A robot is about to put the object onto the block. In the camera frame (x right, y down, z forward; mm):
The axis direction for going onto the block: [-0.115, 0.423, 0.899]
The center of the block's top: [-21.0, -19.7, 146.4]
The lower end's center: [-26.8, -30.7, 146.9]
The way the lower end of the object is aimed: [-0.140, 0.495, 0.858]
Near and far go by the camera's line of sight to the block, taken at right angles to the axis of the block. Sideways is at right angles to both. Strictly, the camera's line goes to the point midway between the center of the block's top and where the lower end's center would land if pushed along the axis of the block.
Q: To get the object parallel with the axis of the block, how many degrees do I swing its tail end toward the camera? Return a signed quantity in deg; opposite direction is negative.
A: 5
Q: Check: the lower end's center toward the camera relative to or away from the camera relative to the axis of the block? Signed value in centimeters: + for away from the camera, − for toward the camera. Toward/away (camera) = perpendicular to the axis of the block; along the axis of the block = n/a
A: 1.08
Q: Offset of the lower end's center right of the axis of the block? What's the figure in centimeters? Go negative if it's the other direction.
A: -0.50
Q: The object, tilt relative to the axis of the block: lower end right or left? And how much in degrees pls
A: Left, 2°
